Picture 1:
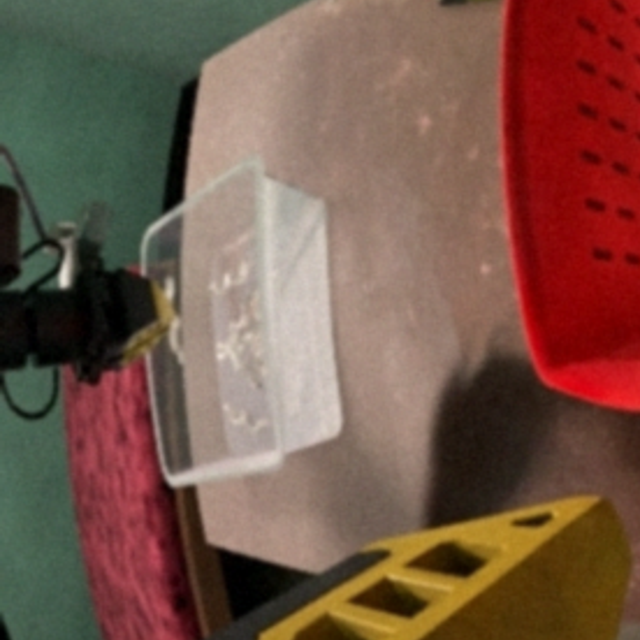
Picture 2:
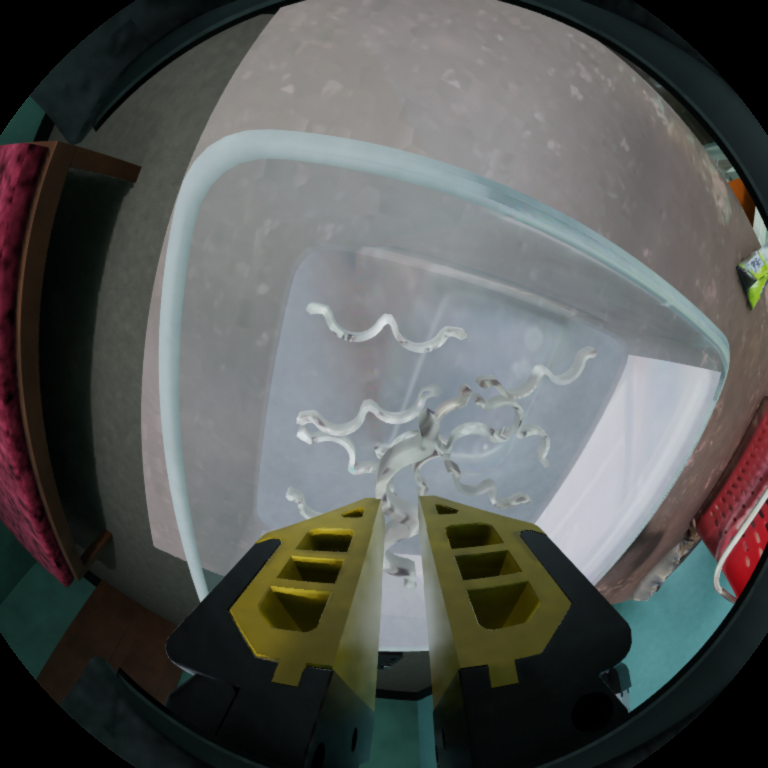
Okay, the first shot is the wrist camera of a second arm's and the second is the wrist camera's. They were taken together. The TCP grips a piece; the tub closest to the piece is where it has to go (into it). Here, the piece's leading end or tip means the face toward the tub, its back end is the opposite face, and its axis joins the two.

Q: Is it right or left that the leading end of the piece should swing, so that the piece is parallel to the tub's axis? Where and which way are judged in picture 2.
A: Left

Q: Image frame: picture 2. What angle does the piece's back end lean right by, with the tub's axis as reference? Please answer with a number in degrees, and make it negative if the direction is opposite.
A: -4

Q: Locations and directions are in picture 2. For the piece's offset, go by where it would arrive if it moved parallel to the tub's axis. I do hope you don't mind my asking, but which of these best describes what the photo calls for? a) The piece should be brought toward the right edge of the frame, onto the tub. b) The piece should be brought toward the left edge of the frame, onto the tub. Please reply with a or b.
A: a

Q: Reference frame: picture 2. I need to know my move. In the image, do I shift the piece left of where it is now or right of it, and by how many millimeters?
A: Right of it, 23.4 mm

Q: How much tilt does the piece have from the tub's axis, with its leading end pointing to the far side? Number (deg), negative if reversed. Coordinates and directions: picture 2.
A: 0

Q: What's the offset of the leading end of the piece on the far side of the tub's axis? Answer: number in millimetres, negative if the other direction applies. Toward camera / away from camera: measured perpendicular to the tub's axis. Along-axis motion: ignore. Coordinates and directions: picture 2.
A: -31.7
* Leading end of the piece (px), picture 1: (177, 322)
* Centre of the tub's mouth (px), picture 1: (196, 333)
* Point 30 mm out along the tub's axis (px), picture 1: (168, 333)
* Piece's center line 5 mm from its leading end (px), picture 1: (172, 322)
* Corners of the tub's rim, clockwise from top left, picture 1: (143, 239), (256, 157), (283, 457), (168, 478)
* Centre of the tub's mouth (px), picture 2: (476, 545)
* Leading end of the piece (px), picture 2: (400, 511)
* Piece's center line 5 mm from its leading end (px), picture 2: (400, 522)
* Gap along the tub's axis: 1.0 mm
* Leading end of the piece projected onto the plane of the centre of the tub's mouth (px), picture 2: (399, 509)
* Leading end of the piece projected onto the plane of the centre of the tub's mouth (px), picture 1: (178, 322)

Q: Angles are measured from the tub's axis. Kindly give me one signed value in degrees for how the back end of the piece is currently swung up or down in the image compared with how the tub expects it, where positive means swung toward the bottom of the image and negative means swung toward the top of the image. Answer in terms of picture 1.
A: +2°

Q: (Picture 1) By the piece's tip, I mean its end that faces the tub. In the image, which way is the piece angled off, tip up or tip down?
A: Tip up

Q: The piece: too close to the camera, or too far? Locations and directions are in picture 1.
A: Too far

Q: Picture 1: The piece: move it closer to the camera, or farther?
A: Closer

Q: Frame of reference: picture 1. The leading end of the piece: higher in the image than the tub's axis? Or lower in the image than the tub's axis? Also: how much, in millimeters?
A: Higher, 8.6 mm
